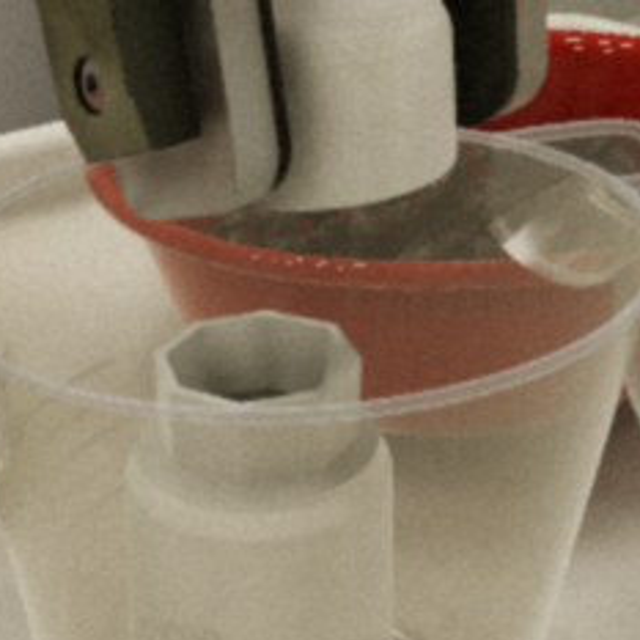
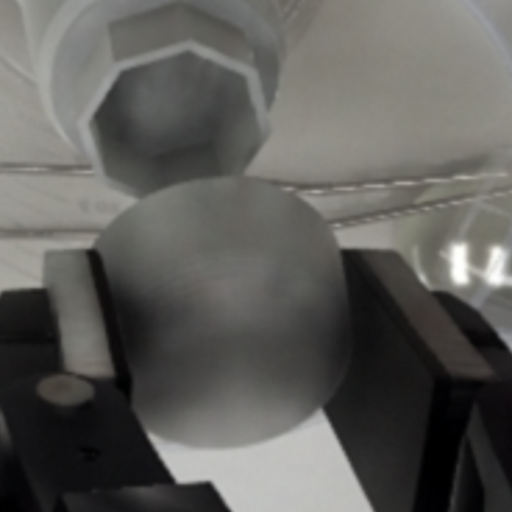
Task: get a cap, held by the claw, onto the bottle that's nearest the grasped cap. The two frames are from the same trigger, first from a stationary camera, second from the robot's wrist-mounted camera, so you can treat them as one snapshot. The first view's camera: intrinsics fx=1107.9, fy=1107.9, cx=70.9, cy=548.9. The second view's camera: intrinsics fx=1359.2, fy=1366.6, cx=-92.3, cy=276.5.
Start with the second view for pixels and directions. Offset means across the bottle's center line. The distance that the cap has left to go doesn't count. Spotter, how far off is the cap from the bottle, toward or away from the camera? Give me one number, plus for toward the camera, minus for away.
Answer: -7 mm
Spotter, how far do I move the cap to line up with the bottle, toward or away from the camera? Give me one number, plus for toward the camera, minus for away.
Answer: +7 mm
